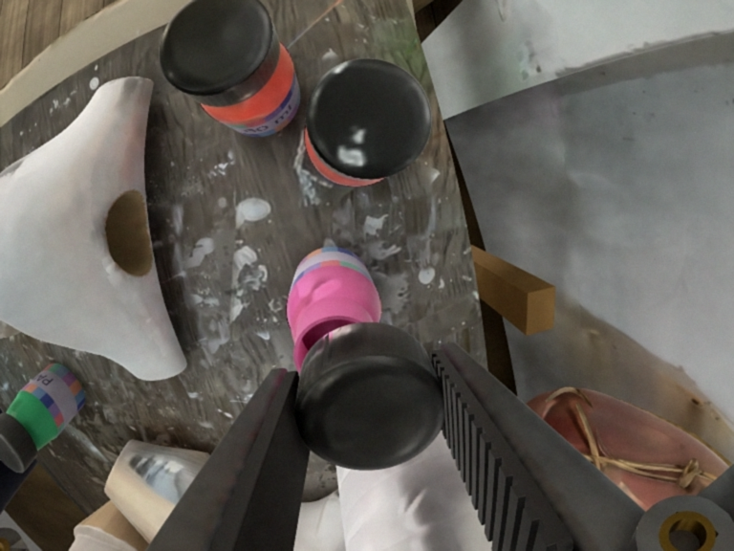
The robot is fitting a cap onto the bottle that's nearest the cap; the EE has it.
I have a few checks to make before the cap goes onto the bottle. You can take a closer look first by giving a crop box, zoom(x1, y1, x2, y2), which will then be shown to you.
zoom(230, 230, 460, 460)
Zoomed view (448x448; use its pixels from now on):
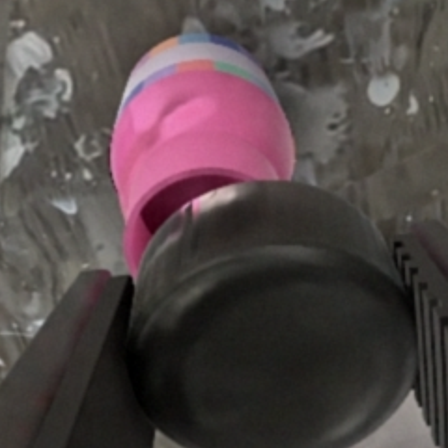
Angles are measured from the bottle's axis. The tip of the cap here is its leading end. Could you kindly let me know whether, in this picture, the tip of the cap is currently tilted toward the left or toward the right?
The tip is tilted toward the right.
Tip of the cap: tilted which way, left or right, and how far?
3° to the right
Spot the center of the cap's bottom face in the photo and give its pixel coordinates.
[266, 295]
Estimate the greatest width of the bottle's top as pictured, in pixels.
173 px
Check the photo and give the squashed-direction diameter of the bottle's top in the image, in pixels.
147 px
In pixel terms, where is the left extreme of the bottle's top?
[124, 257]
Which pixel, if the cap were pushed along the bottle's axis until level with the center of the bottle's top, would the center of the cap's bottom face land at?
[252, 232]
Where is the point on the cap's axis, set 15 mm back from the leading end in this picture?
[274, 364]
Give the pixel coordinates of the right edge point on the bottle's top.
[296, 233]
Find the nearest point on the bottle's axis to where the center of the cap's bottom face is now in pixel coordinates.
[215, 310]
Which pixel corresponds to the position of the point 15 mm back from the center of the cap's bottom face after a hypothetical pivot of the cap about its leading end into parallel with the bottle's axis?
[281, 362]
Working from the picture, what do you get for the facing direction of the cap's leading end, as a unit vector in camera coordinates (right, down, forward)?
[-0.07, -0.28, 0.96]
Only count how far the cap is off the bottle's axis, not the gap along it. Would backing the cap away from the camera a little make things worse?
No
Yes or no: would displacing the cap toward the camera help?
No
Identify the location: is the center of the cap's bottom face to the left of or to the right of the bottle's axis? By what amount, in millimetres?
Right, 7 mm
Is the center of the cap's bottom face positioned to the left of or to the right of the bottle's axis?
Right
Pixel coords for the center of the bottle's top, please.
[209, 246]
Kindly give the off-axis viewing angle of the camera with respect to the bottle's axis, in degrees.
29°
